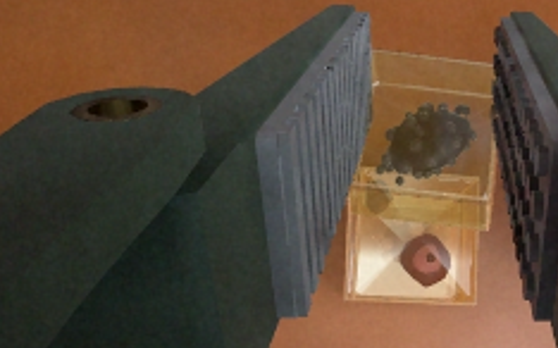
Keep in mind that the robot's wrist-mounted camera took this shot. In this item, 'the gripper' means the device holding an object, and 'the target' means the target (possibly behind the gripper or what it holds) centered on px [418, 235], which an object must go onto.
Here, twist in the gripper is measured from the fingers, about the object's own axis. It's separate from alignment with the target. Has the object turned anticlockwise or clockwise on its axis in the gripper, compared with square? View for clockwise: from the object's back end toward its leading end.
Clockwise
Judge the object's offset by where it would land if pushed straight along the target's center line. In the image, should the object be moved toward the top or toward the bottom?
Bottom
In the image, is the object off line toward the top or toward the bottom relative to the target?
Toward the top
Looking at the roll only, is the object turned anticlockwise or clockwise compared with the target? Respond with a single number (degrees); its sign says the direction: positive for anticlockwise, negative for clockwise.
-5.6
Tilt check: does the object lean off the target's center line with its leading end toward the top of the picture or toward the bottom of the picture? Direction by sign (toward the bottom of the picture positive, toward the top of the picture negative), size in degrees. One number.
8.0
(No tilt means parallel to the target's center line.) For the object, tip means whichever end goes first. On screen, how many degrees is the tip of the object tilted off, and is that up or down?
8.0°, down
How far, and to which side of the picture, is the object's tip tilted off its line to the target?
11.2° to the right
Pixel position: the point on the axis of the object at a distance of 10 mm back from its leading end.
[428, 134]
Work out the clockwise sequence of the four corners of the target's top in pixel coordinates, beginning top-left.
[360, 164], [481, 176], [477, 306], [350, 301]
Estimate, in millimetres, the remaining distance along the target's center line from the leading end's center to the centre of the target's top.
Unclear from nearly end-on: about 9 to 24 mm. A look from the side would settle it.
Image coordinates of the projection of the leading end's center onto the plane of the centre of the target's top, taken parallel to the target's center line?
[416, 171]
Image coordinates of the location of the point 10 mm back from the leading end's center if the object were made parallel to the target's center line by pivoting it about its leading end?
[437, 140]
